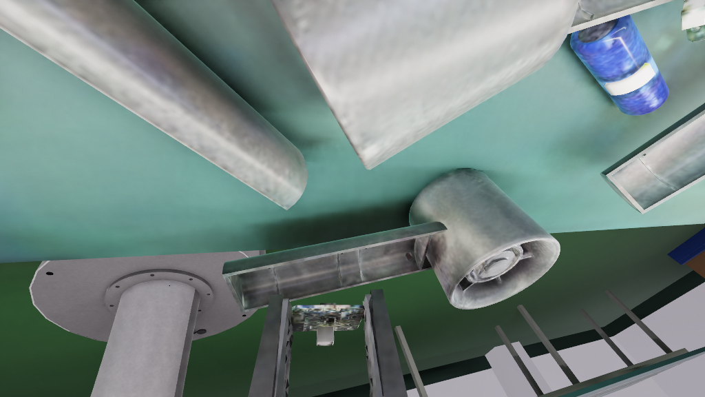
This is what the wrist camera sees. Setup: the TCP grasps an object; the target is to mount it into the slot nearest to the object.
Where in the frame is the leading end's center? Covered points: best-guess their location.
[327, 306]
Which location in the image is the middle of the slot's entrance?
[337, 272]
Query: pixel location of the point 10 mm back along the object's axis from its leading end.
[327, 333]
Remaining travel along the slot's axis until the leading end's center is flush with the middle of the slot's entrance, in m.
0.0186 m
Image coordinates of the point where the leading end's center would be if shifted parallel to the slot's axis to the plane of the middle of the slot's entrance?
[319, 266]
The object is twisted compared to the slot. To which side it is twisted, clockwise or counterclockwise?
Clockwise
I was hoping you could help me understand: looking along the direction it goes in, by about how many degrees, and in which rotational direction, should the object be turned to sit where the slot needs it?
7° counterclockwise
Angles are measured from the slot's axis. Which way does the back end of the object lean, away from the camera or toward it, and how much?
Away from the camera, 3 degrees.
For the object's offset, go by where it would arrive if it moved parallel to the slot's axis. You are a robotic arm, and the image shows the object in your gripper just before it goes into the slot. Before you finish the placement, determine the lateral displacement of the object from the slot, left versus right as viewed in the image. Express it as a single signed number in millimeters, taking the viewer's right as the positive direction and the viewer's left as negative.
-7.1 mm
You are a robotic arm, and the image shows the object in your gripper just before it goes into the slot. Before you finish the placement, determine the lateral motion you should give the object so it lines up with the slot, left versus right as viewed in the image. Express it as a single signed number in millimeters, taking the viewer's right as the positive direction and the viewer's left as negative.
+7.1 mm
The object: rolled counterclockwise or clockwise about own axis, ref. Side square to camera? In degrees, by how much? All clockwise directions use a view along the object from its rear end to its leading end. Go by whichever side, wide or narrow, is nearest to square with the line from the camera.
clockwise, 5 degrees
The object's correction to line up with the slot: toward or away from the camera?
Away
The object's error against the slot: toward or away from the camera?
Toward
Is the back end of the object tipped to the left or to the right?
left
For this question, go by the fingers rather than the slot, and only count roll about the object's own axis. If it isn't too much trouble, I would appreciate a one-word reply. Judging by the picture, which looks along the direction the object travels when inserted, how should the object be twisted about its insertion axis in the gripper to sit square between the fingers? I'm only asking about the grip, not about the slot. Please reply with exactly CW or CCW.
CCW
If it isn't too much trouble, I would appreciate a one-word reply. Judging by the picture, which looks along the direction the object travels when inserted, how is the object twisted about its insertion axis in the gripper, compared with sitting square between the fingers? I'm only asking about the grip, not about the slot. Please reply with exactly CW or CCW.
CW
